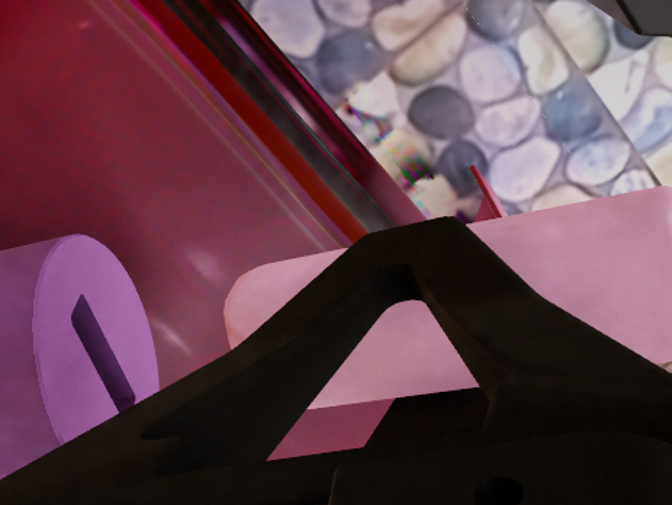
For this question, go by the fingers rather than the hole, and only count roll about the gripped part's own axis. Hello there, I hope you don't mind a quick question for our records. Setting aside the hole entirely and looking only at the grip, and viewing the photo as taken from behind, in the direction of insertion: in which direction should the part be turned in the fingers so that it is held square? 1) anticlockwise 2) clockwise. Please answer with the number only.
1

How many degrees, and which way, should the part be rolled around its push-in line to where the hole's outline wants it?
7° counterclockwise.

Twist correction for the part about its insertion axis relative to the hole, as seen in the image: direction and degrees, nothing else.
counterclockwise 7°

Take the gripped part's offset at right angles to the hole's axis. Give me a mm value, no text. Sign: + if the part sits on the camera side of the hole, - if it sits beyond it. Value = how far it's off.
7.7

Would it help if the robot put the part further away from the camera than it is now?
Yes

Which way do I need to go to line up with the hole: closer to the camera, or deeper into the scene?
Deeper into the scene.

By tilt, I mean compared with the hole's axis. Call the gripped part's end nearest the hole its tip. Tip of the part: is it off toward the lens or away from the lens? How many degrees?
Away from the lens, 5°

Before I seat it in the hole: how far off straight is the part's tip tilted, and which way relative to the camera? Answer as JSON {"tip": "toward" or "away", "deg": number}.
{"tip": "away", "deg": 5}

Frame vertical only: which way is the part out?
Toward the bottom
